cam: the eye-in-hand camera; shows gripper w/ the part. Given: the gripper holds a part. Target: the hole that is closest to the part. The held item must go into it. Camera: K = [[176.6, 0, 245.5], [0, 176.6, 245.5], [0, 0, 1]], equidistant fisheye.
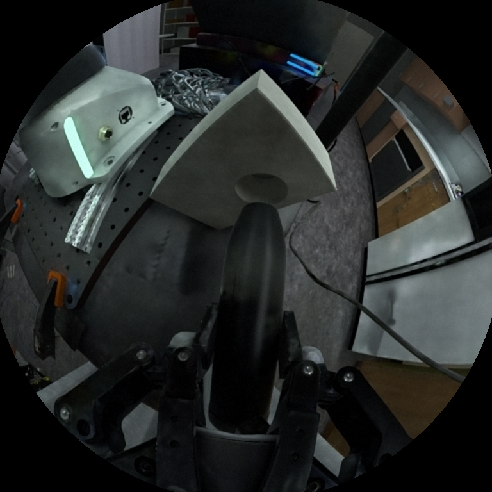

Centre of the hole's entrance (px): [261, 190]
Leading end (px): [259, 209]
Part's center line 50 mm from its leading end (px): [253, 284]
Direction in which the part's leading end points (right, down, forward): [0.10, -0.96, 0.26]
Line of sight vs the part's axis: 63°
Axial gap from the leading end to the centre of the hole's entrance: 17 mm
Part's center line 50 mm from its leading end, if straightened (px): [252, 283]
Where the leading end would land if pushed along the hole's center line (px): [261, 190]
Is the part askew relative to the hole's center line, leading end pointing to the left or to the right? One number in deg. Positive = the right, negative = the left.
-1
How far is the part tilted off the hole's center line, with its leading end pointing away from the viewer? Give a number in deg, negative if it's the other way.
-4
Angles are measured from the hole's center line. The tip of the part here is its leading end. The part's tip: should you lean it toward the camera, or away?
away
